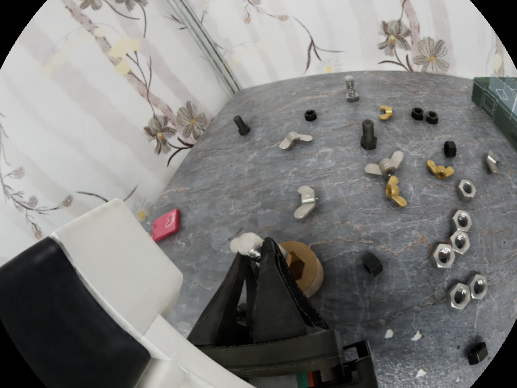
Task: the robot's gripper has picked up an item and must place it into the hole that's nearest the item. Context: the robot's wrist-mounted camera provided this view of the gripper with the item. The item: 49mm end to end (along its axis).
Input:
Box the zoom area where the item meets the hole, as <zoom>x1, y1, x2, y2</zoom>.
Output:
<zoom>240, 210, 340, 310</zoom>
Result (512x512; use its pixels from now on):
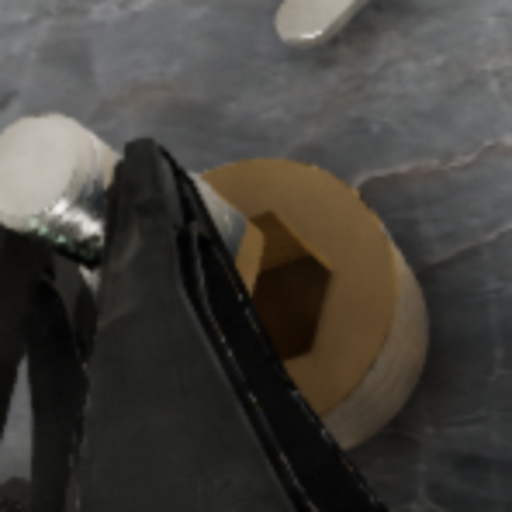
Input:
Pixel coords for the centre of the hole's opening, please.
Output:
(248, 294)
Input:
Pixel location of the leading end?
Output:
(189, 267)
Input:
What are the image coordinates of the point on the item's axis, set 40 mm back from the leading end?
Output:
(65, 189)
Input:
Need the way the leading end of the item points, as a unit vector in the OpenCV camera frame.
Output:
[0.48, 0.53, 0.70]
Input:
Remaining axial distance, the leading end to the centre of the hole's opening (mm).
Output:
16.6 mm
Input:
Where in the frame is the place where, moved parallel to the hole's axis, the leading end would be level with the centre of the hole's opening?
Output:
(222, 291)
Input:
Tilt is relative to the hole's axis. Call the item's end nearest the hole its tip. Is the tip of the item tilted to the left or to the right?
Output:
The tip is tilted to the right.
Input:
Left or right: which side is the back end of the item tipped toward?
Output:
Left
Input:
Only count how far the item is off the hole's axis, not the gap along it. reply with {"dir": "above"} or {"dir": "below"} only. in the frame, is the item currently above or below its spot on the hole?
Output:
{"dir": "above"}
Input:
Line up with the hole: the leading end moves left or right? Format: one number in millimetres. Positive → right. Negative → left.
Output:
+4.9
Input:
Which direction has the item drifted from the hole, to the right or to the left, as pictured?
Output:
It has drifted to the left.
